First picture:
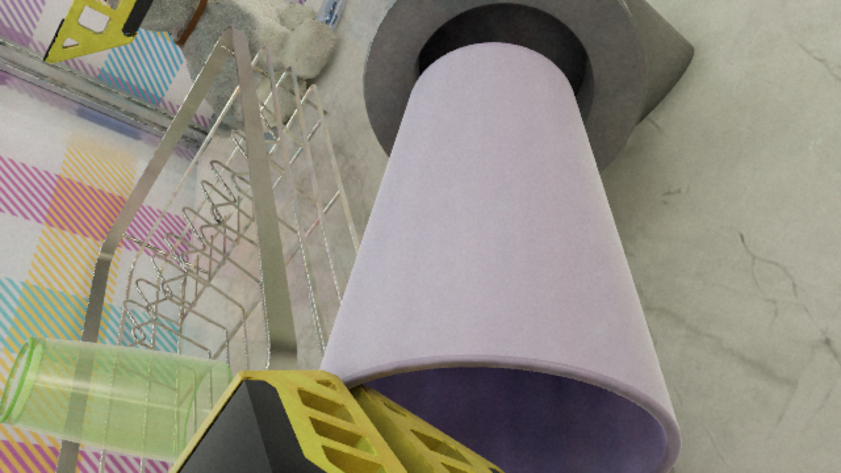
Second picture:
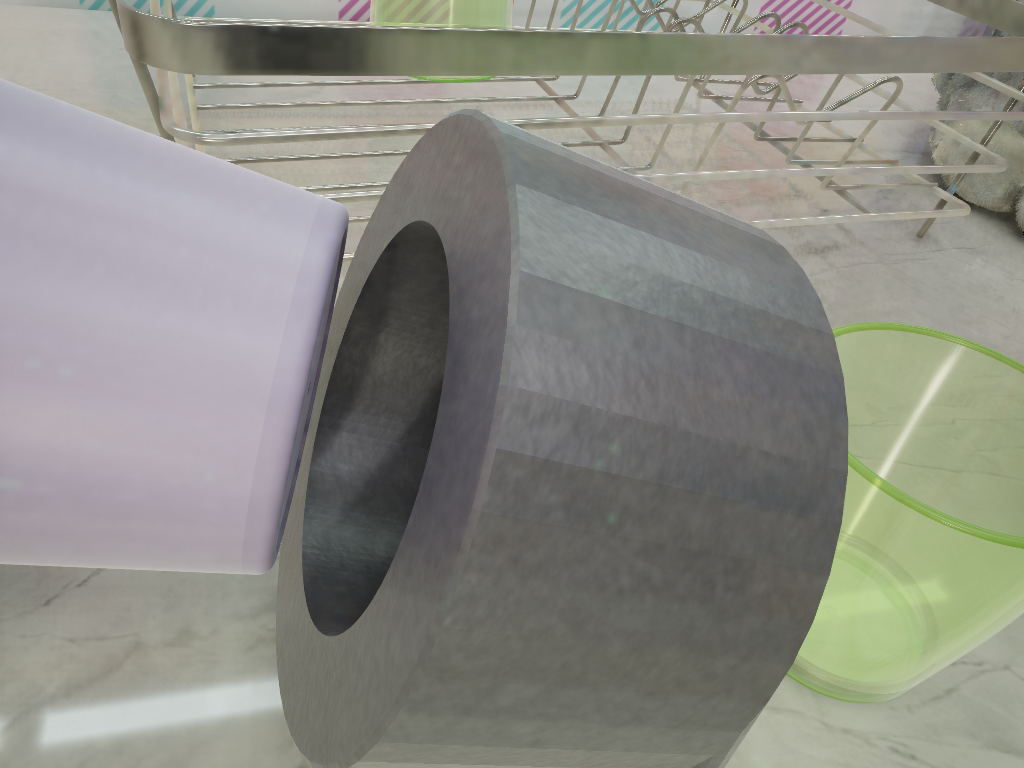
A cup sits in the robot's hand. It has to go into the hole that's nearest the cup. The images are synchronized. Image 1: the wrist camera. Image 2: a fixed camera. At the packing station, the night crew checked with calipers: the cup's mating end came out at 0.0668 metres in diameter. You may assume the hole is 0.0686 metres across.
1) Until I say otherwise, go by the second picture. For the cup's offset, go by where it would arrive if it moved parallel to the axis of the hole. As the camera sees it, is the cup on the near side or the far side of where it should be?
the far side
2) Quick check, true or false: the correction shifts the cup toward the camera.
True
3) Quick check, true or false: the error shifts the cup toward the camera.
False
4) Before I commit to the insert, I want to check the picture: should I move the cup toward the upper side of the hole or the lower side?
Move it toward the lower side in the picture.
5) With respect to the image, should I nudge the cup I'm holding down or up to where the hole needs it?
down
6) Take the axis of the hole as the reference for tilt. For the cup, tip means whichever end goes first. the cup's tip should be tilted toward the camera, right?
no
